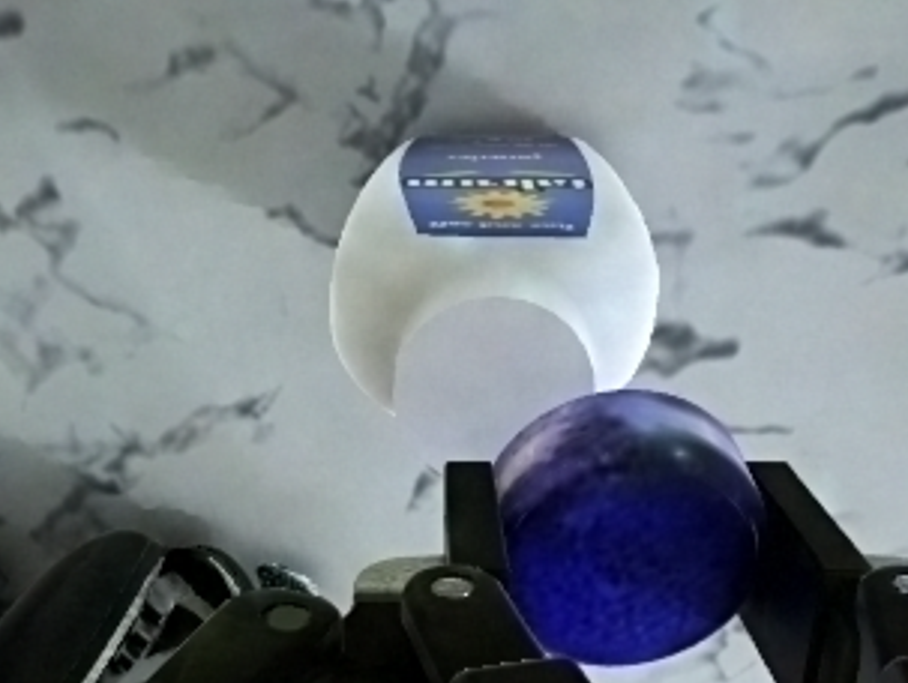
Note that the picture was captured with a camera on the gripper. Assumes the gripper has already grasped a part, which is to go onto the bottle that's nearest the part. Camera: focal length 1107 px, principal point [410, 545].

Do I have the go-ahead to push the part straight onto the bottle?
Not yet. Tilt the part's rear end 3° left and 7° toward the camera, pivoting on its leading end. Shift the part 17 mm left and 5 mm toward the camera. Then push it straight on.

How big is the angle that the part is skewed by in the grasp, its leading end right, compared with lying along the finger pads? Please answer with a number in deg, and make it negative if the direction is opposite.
0

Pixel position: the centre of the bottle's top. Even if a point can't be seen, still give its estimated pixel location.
[493, 395]

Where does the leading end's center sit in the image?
[611, 505]

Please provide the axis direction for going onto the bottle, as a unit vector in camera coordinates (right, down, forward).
[0.06, -0.50, 0.87]

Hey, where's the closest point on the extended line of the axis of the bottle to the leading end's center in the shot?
[493, 487]

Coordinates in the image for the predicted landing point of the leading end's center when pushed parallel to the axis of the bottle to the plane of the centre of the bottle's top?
[592, 410]
